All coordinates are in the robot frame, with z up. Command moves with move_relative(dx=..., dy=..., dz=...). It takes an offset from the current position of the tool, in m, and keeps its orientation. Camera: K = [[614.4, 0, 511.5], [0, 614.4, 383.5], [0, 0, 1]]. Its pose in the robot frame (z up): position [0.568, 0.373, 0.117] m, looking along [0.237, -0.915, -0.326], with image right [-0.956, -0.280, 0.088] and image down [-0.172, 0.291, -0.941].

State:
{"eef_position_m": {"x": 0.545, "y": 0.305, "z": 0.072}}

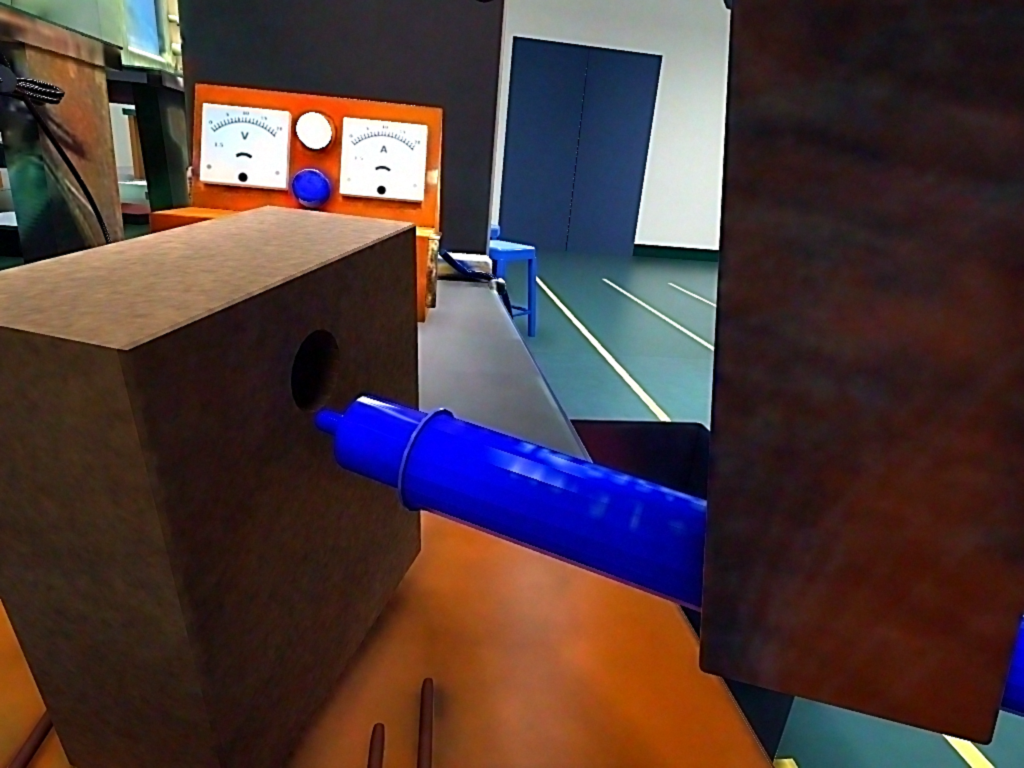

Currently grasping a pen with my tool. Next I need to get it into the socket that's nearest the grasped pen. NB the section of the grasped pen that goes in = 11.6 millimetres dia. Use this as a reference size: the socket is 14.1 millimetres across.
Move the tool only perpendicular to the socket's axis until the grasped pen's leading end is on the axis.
move_relative(dx=0.000, dy=-0.007, dz=0.005)
